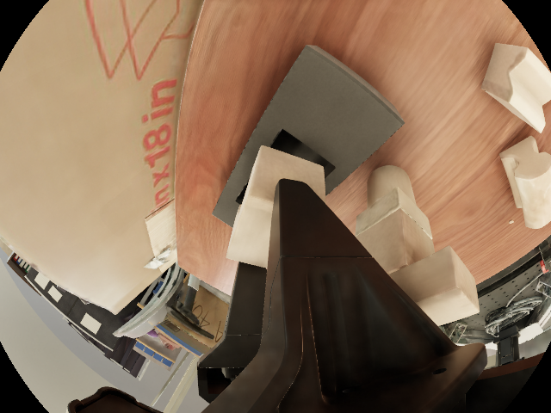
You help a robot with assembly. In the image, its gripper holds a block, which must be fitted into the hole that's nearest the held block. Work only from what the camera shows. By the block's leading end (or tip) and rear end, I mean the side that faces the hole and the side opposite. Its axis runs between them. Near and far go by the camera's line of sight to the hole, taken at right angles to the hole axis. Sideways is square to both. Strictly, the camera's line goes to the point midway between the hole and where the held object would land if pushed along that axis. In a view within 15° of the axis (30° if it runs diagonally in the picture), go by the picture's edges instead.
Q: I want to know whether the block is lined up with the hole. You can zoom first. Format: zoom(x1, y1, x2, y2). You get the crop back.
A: zoom(200, 90, 400, 290)
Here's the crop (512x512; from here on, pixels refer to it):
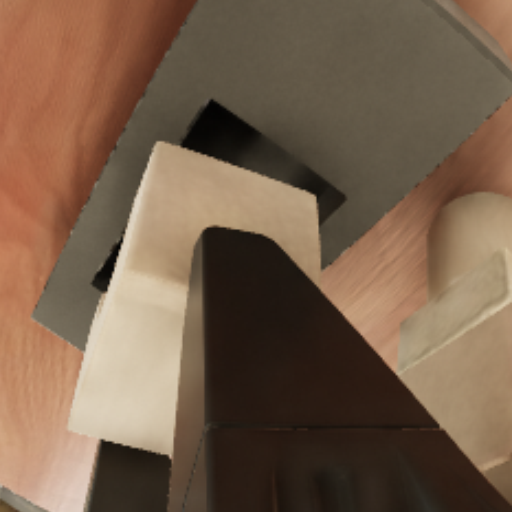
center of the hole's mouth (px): (198, 246)
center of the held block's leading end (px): (184, 270)
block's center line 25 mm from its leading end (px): (168, 375)
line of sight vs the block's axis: 50 degrees
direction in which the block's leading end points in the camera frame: [0.11, -0.79, 0.60]
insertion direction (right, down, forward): [0.32, -0.66, 0.68]
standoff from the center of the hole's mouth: 8.4 mm
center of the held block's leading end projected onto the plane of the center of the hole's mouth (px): (197, 246)
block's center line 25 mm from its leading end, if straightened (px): (138, 358)
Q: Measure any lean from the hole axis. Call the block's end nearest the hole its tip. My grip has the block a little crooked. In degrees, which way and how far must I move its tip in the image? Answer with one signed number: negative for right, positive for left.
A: -15°
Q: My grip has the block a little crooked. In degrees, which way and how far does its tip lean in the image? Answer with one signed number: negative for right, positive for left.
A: 15°
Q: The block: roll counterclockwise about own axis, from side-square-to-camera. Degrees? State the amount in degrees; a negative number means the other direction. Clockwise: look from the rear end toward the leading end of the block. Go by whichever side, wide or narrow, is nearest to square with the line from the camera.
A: -12
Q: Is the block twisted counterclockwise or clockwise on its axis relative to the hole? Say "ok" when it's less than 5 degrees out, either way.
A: counterclockwise
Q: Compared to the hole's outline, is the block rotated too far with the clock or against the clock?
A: against
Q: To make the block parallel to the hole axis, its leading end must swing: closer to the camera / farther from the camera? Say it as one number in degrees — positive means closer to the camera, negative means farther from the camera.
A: -4
